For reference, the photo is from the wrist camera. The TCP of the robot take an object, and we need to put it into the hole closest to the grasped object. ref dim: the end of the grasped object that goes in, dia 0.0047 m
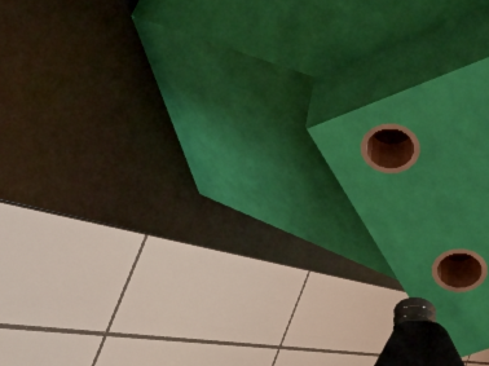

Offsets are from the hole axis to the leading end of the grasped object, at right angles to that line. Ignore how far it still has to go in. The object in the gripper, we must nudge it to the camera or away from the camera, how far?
To the camera, 2.0 mm.
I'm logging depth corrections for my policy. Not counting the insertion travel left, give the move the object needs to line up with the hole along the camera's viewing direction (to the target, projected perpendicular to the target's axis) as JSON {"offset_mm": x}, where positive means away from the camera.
{"offset_mm": -2.0}
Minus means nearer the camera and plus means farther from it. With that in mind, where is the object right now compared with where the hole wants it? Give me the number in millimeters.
+2.0 mm
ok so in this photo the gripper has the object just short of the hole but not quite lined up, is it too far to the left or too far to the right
too far to the right
